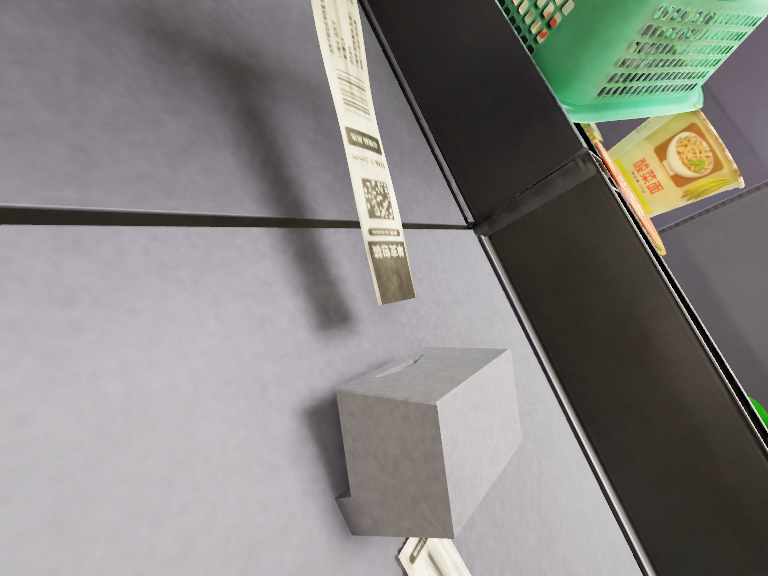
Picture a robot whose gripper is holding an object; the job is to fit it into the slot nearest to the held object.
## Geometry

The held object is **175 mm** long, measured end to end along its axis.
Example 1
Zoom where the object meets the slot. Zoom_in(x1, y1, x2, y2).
zoom_in(230, 60, 640, 470)
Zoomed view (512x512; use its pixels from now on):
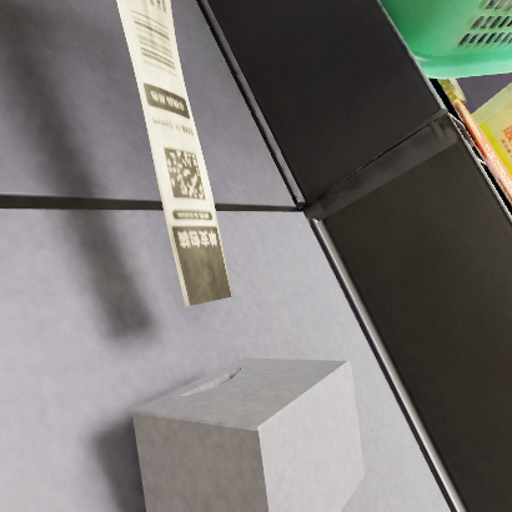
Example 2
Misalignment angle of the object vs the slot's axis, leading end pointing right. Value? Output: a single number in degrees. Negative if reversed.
+4
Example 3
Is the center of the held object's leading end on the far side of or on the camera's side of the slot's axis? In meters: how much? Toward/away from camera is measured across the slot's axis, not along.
0.0040 m to the far side
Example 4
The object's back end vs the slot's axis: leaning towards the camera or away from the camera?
Away
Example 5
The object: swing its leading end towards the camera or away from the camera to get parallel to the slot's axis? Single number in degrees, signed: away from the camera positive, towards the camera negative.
+5
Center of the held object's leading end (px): (212, 301)
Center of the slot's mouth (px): (219, 380)
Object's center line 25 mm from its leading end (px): (196, 225)
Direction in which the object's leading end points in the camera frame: [0.20, 0.98, -0.04]
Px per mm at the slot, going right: 3.2
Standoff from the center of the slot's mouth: 0.0249 m
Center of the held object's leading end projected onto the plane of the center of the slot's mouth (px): (223, 377)
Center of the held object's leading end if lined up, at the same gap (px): (208, 302)
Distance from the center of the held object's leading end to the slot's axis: 0.0042 m
